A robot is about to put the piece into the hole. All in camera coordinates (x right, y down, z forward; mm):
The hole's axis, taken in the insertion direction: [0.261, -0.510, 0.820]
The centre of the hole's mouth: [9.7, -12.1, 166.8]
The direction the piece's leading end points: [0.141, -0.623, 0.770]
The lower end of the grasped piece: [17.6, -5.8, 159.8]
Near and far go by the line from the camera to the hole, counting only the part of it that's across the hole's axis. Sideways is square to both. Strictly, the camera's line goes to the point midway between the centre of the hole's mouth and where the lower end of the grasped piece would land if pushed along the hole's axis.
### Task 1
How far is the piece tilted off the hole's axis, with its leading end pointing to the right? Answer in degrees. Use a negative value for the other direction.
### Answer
-9

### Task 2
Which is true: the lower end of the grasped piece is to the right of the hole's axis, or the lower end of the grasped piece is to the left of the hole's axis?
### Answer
right

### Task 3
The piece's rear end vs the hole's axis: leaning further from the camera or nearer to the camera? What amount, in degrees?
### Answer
further, 5°
